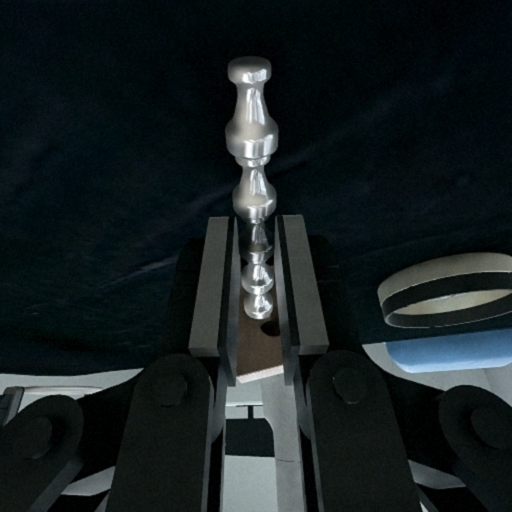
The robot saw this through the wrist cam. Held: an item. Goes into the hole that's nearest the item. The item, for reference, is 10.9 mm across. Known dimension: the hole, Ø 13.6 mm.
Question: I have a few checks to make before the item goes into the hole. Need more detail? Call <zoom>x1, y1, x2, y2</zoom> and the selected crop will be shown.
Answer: <zoom>200, 260, 320, 380</zoom>
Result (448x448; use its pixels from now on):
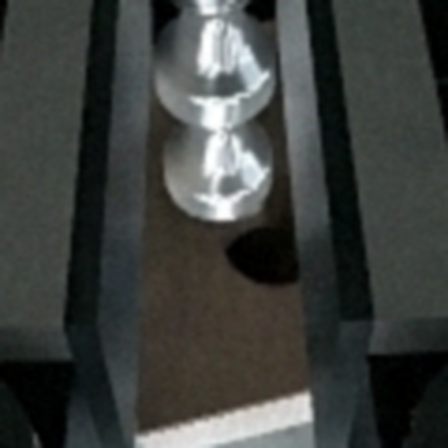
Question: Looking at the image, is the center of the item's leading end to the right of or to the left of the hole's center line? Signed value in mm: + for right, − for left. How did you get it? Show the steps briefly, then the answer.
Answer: Leading end at (218, 175), hole at (274, 228)
Gap along the axis ≈ 21.4 mm
Pushed straight in, it lands at (219, 230)
Its miss has a component of 54.9 px left
Scale that way ≈ 8.32 px/mm
Offset = 54.9 / 8.32 = 6.6 mm
Final answer: -6.6
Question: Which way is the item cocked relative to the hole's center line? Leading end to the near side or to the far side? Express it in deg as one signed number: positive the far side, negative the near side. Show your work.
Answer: If it were straight, the item would be seen about 18° from end-on
It's seen about 32° from end-on
Its rear end leans 32 - 18 = 14° to the far side, so its leading end points to the near side
Final answer: -14
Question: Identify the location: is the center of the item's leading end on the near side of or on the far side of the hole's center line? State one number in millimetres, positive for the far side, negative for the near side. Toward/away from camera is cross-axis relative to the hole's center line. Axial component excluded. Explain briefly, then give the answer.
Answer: Leading end at (218, 175), hole at (274, 228)
Gap along the axis ≈ 21.4 mm
Pushed straight in, it lands at (219, 230)
Its miss has a component of 6.1 px to the near side
Scale that way ≈ 8.22 px/mm
Offset = 6.1 / 8.22 = 0.7 mm
Final answer: -0.7
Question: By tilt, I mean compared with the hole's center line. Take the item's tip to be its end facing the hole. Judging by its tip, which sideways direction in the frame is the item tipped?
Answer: Right
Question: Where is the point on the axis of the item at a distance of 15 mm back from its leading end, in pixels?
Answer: (215, 88)
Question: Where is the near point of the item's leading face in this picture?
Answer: (213, 222)
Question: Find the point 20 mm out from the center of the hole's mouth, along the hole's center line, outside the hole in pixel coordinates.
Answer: (282, 177)
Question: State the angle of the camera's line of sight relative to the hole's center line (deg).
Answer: 15
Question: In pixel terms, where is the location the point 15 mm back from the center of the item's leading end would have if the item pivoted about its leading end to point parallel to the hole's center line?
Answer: (218, 123)
